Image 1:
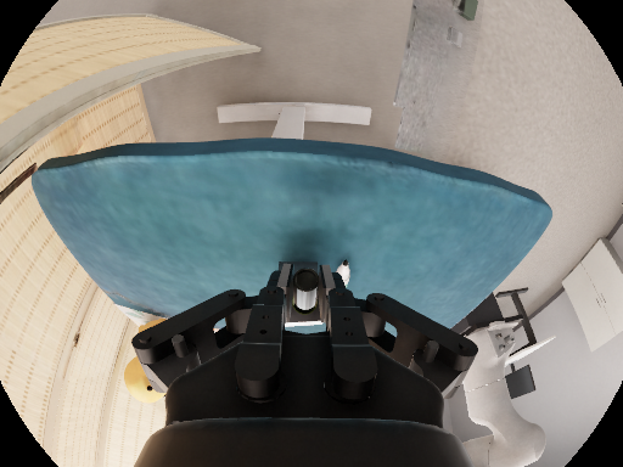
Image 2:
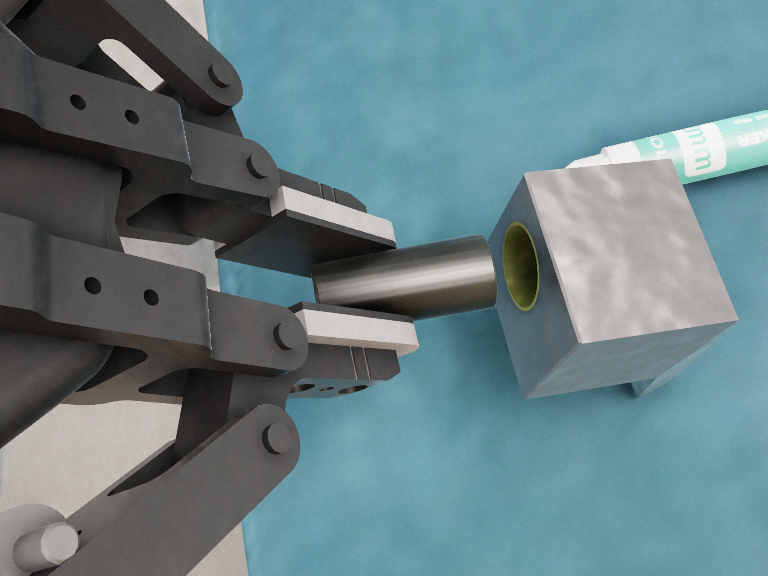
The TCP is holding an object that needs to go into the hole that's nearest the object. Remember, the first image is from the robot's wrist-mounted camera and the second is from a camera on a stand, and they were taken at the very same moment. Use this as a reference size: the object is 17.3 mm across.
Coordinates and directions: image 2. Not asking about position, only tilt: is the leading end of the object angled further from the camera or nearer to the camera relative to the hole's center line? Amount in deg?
7° nearer
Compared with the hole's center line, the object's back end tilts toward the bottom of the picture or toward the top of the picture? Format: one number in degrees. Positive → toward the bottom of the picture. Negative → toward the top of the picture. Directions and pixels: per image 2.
+3
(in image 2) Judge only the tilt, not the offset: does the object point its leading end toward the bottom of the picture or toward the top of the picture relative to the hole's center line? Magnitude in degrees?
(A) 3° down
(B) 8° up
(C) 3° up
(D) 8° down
C
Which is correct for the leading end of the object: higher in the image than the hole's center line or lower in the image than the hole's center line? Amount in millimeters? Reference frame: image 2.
0 mm
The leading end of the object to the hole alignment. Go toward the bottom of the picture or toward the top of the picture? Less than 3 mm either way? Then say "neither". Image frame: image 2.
neither
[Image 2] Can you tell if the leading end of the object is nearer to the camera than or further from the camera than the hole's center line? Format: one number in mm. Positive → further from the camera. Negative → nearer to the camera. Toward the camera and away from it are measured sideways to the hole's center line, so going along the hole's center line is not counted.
+1
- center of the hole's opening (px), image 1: (304, 301)
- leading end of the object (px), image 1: (305, 298)
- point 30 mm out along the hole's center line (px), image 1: (305, 294)
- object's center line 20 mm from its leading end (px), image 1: (305, 290)
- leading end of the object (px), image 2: (486, 271)
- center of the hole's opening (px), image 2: (519, 266)
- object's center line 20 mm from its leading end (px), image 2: (400, 285)
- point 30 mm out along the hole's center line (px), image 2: (393, 282)
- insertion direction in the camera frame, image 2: [0.97, -0.12, 0.22]
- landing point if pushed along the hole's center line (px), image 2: (518, 267)
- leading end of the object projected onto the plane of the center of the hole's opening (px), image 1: (305, 300)
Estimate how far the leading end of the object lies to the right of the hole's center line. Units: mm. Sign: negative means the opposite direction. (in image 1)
0
